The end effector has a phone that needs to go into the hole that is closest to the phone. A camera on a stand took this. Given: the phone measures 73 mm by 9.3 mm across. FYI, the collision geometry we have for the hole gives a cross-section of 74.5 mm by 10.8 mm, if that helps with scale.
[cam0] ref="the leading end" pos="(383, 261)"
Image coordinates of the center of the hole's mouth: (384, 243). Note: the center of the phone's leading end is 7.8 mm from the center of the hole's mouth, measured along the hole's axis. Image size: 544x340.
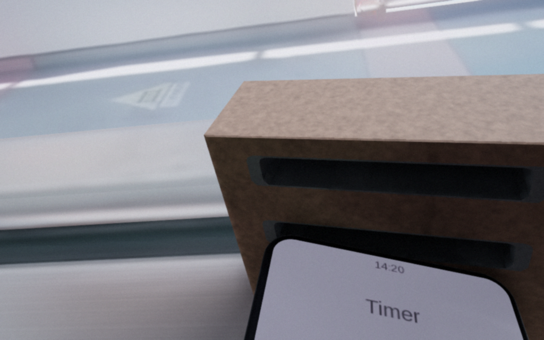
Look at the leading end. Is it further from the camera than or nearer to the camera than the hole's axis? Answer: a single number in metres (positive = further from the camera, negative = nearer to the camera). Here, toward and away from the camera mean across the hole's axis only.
-0.0006
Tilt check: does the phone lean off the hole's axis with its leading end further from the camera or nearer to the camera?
further
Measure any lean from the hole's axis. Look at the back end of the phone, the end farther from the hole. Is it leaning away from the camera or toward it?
Toward it
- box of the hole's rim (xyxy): [272, 221, 517, 268]
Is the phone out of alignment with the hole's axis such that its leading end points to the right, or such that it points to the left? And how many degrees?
8.0° left
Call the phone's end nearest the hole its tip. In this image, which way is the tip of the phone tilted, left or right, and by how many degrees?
Left, 8.0 degrees
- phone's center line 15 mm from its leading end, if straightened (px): (378, 302)
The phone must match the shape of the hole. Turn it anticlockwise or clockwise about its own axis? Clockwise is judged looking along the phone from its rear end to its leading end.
anticlockwise
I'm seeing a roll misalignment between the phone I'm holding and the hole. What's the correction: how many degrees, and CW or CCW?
16.6° CCW
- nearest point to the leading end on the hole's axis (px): (381, 262)
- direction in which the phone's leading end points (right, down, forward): [0.16, -0.60, 0.78]
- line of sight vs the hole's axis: 47.3°
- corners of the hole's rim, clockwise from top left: (272, 221), (517, 244), (511, 268), (277, 243)
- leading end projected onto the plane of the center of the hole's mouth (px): (386, 242)
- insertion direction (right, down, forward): [0.29, -0.61, 0.74]
